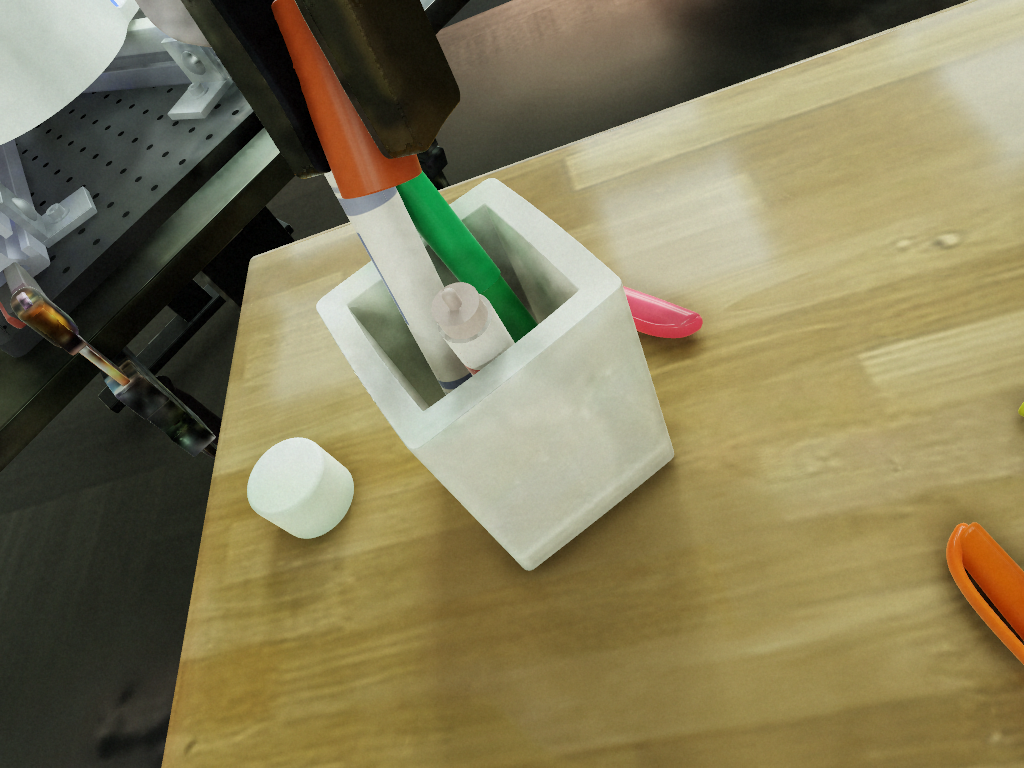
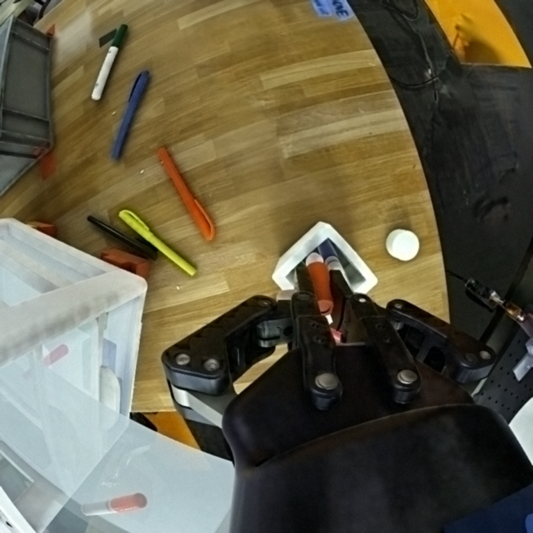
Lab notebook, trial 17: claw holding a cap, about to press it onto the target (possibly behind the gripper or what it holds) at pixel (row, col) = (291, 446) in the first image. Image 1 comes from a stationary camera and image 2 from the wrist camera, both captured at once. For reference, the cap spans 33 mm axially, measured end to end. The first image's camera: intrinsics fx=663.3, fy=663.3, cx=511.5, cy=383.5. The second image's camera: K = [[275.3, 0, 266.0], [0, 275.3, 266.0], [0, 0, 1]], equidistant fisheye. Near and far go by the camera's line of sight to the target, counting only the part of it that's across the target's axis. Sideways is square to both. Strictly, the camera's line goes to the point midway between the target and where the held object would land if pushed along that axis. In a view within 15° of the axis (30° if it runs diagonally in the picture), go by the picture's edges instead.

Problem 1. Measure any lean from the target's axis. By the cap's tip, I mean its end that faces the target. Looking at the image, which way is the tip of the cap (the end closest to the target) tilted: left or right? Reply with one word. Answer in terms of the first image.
left
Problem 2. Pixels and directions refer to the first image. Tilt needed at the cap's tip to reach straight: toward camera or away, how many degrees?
Away, 25.5°
